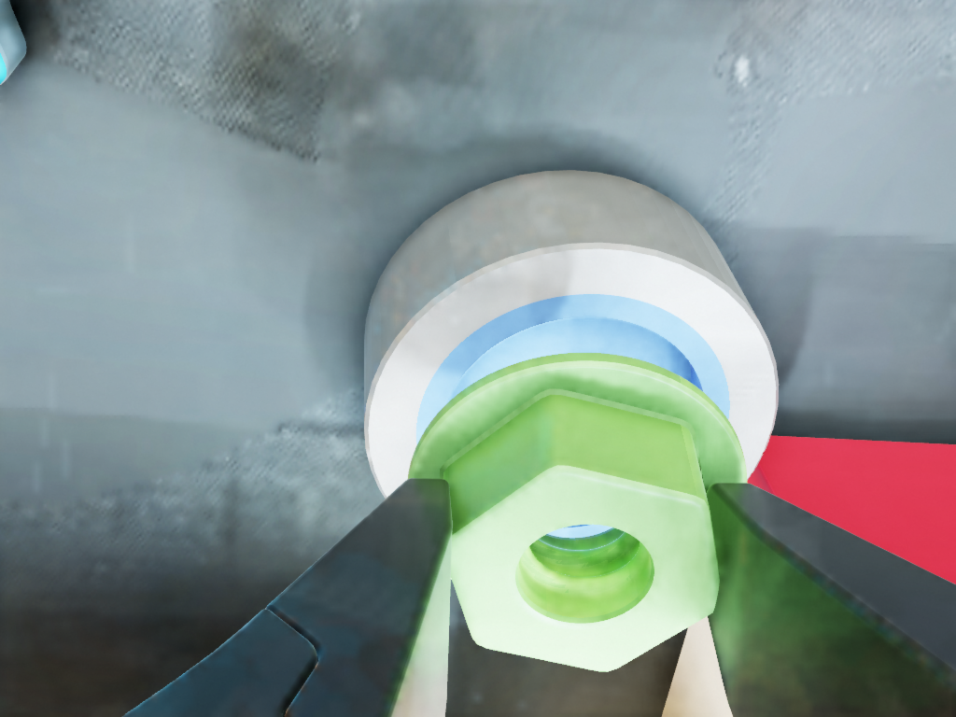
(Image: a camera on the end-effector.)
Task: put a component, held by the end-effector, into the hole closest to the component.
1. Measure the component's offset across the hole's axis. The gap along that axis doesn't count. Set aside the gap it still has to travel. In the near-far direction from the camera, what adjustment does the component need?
Move it farther from the camera.
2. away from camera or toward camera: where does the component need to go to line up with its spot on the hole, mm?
away from camera, 17.7 mm
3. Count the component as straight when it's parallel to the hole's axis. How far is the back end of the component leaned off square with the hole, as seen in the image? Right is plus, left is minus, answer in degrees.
-5°
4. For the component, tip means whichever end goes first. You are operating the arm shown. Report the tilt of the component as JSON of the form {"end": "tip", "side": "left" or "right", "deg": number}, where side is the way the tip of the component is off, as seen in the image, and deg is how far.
{"end": "tip", "side": "right", "deg": 5}
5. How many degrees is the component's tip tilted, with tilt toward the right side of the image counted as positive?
5°
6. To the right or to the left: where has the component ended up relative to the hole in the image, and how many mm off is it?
To the left, 1.5 mm
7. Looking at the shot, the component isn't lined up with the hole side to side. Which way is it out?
Left
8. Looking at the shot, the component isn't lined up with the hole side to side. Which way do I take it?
Right
